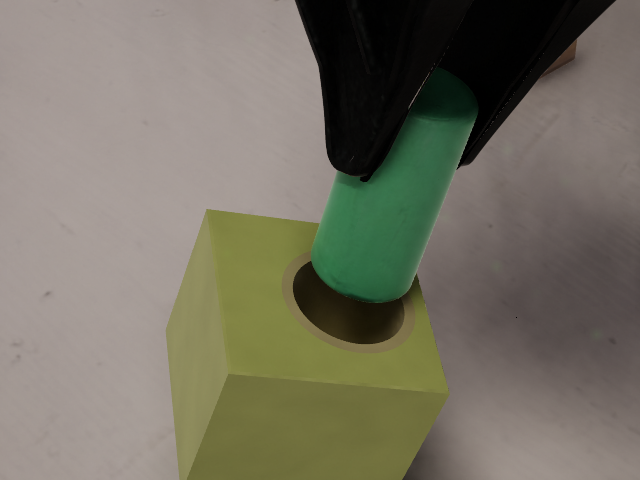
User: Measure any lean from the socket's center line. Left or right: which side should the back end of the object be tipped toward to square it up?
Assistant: Right

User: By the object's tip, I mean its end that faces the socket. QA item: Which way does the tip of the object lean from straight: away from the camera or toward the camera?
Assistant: The tip leans 3° toward the camera.

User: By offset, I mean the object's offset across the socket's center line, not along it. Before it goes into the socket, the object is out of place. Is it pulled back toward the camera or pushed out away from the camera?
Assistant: Pushed out

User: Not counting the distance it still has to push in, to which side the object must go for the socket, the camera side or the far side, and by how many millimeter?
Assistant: To the camera side, 11.7 mm.

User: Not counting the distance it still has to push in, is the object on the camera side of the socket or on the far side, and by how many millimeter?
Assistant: On the far side, 11.7 mm.
